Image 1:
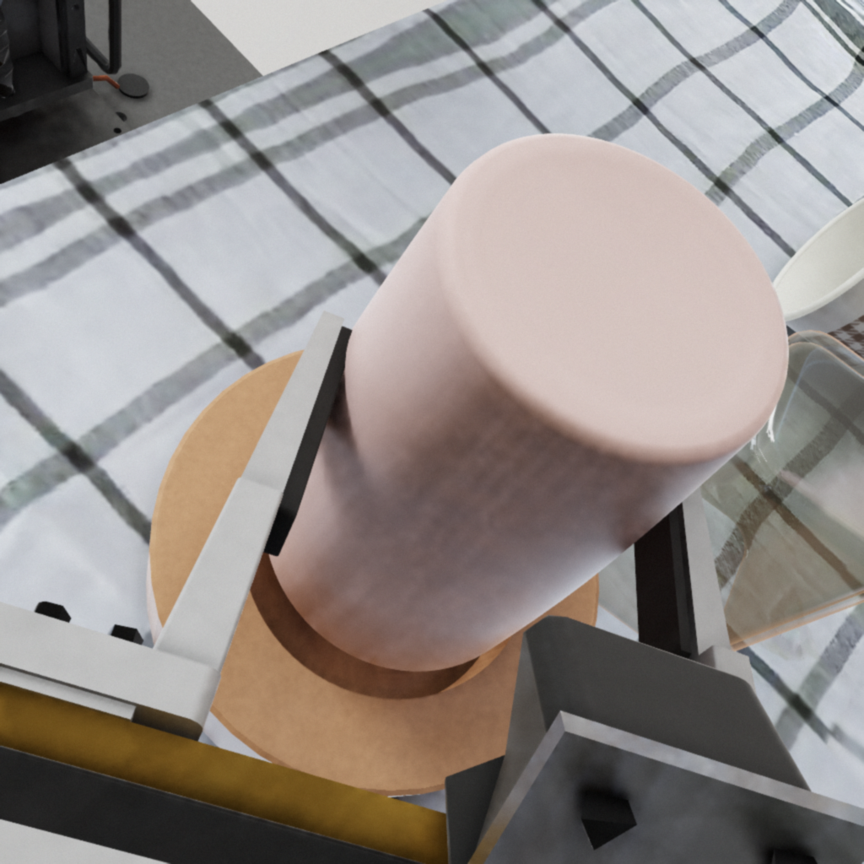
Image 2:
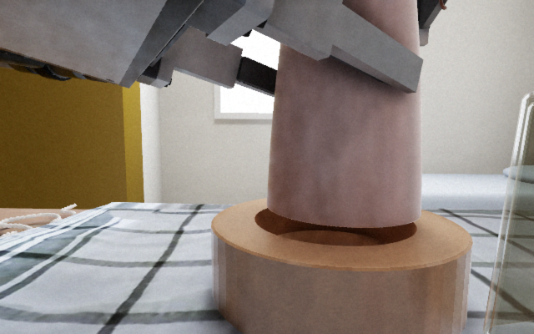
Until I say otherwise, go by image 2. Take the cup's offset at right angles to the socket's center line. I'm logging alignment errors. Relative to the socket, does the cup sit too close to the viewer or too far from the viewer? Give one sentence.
It sits too far from the viewer.
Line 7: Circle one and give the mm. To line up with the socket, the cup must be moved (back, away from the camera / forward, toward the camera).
Forward, toward the camera, 2 mm
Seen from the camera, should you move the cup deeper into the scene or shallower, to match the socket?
Shallower
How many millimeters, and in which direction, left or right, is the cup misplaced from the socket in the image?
4 mm, right
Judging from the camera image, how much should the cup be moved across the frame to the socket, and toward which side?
4 mm toward the left
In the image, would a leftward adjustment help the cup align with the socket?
Yes
